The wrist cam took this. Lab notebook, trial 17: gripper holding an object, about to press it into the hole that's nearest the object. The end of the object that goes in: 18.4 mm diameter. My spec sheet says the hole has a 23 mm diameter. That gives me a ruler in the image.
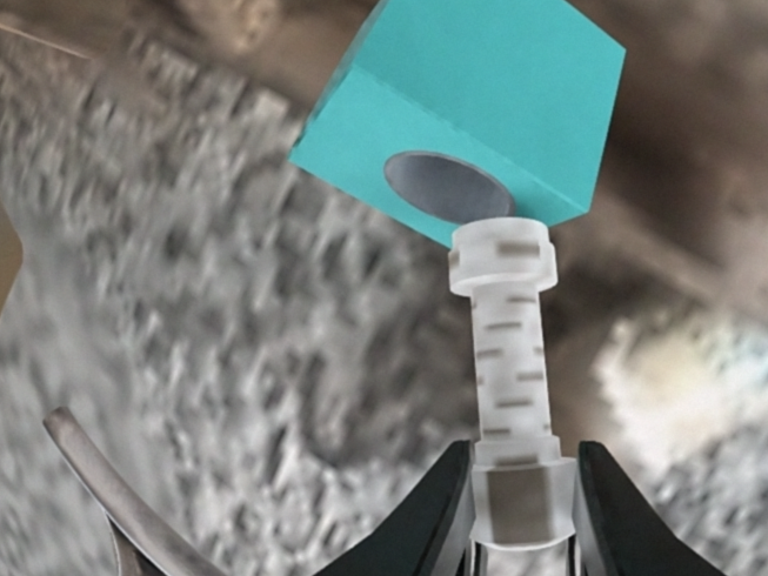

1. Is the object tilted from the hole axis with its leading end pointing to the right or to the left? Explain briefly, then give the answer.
Leading end at [499, 231]
50 mm back along its center line: [523, 519]
If it were straight, that would be at [414, 512]
The difference has a component of 110.5 px to the right
At about 6.23 px/mm, that's 110.5 / 6.23 = 17.7 mm
Its rear end leans asin(17.7 / 50) = 21° that way, so its leading end points to the left
=> Left

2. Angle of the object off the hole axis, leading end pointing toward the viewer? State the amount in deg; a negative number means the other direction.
4

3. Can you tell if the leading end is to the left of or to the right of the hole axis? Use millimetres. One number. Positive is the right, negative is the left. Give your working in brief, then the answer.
Leading end at [499, 231], hole at [448, 192]
Gap along the axis ≈ 5.0 mm
Pushed straight in, it lands at [507, 207]
Its miss has a component of 60.4 px to the right
Scale that way ≈ 5.48 px/mm
Offset = 60.4 / 5.48 = 11.0 mm
=> 11.0
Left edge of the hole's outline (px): [389, 171]
